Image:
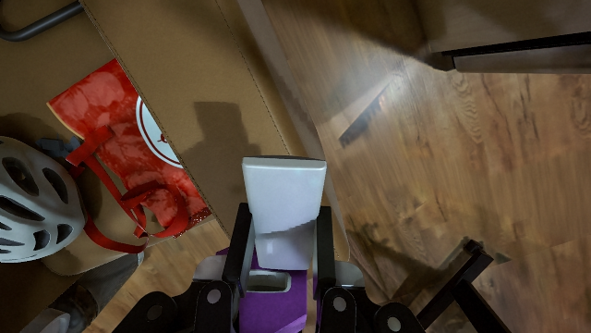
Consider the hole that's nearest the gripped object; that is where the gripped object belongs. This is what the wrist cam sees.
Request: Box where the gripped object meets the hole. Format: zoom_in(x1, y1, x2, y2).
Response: zoom_in(130, 113, 350, 333)
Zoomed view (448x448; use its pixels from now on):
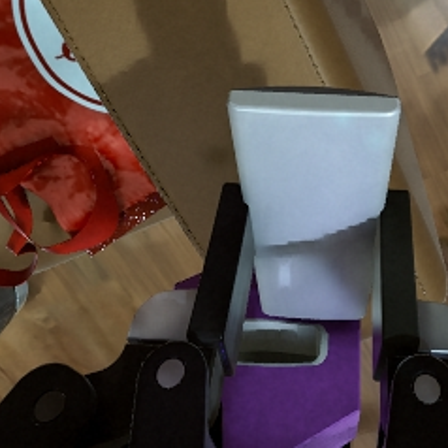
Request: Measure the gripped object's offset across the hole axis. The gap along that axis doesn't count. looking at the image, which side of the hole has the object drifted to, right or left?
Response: right
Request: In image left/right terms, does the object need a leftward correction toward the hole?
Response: Yes
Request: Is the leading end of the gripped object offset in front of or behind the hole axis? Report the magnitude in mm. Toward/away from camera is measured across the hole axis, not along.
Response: behind, 5 mm
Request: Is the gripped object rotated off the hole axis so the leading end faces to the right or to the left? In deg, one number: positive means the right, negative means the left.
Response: -1
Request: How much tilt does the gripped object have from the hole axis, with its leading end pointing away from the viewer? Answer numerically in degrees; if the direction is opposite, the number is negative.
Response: 0
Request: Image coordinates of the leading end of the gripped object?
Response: [314, 308]
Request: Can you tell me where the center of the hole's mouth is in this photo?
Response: [260, 341]
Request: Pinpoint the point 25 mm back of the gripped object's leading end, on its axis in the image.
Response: [314, 269]
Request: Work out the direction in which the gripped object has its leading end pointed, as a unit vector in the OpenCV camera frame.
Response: [-0.03, 0.70, 0.71]
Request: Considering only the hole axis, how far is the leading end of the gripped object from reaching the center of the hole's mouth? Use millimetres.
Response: 5 mm
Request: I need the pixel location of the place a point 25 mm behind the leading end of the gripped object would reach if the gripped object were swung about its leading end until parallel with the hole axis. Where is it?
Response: [313, 269]
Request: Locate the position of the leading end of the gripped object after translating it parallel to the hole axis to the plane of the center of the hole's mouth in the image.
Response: [314, 315]
